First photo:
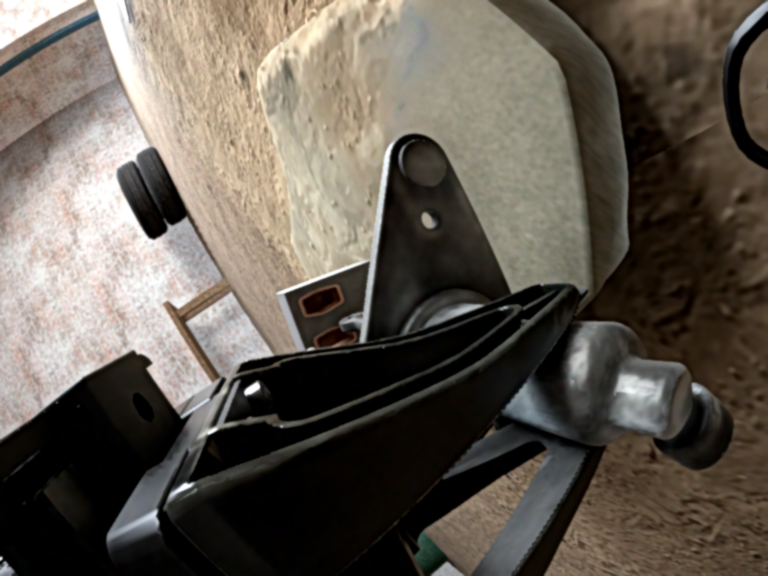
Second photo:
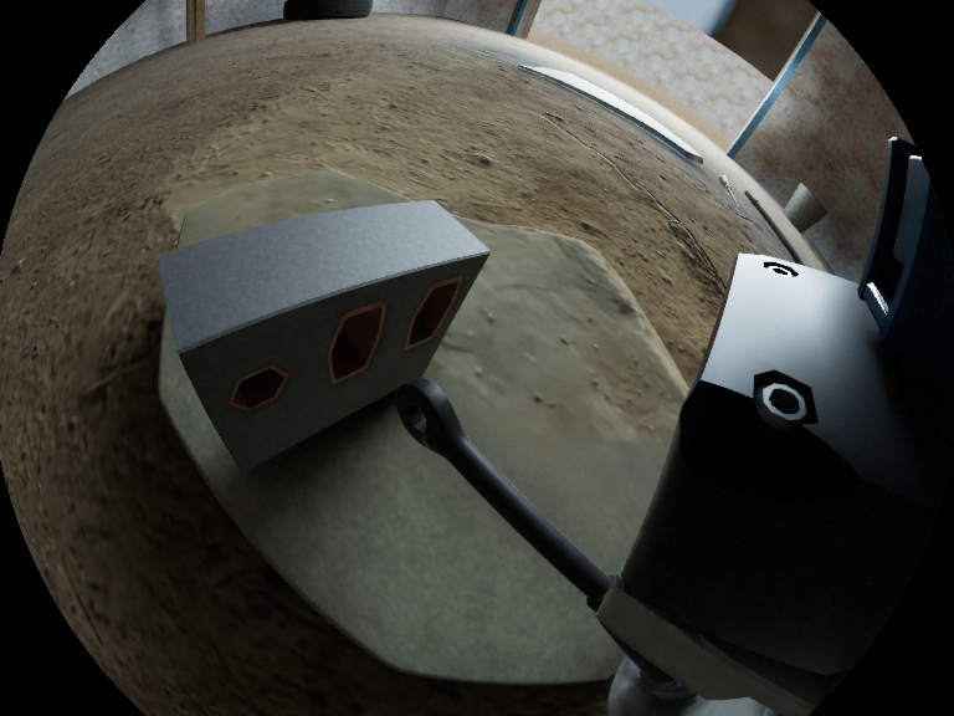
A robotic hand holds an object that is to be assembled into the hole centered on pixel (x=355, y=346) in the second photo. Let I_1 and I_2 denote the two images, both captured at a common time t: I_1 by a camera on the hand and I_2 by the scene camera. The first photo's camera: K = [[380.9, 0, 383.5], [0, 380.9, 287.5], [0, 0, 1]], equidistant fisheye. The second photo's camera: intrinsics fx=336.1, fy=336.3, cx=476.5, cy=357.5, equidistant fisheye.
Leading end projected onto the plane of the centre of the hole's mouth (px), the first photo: (344, 319)
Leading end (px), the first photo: (350, 320)
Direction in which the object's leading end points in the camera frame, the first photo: [-0.38, 0.03, 0.92]
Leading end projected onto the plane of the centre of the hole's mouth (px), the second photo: (378, 355)
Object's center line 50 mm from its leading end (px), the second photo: (535, 529)

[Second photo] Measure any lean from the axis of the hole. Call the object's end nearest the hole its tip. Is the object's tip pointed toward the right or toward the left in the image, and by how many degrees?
Toward the left, 2°

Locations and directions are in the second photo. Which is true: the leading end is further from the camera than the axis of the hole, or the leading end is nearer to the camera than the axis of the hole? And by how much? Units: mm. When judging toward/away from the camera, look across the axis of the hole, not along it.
Further, 12.9 mm

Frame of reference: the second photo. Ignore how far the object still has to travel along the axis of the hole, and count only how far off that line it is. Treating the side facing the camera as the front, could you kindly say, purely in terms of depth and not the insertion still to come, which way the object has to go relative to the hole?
Toward the front
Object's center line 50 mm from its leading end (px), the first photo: (382, 325)
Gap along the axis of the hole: 11.5 mm
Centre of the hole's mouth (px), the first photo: (335, 339)

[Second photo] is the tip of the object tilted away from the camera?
yes

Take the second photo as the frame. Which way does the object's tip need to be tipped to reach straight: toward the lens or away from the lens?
Toward the lens, by 2°.
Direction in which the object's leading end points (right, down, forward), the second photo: [-0.68, -0.69, 0.25]
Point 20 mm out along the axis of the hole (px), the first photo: (347, 342)
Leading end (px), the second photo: (403, 387)

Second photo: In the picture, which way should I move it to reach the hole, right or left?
left

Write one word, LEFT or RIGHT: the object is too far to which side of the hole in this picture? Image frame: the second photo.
RIGHT

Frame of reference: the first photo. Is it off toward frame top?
Yes

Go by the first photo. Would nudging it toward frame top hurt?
Yes
